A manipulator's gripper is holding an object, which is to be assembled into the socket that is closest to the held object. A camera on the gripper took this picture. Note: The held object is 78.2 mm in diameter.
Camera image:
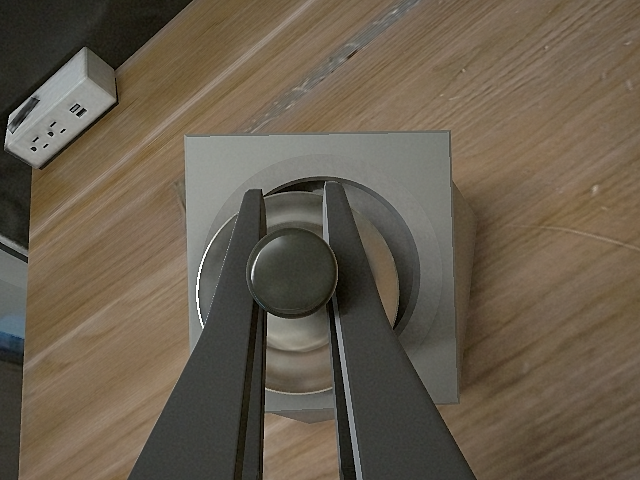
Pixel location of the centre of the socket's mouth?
x=323, y=274

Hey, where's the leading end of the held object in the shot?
x=298, y=290

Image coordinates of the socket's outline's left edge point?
x=223, y=275

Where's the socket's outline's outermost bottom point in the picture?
x=323, y=373

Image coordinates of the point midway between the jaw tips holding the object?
x=293, y=195

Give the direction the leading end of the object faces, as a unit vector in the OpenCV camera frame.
[-0.03, 0.12, 0.99]

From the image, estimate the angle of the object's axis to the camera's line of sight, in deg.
1.4°

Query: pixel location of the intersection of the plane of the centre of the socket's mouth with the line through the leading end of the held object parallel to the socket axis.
x=298, y=289

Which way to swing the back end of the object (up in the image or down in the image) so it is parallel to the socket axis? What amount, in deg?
down, 5.8°

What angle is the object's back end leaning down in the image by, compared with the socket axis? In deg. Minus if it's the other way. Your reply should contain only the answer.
-5.8

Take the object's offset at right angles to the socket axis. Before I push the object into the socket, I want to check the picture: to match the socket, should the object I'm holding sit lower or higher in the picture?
higher

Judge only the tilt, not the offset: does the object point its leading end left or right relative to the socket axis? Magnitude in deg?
right, 1.6°

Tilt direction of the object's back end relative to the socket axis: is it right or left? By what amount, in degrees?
left, 1.6°
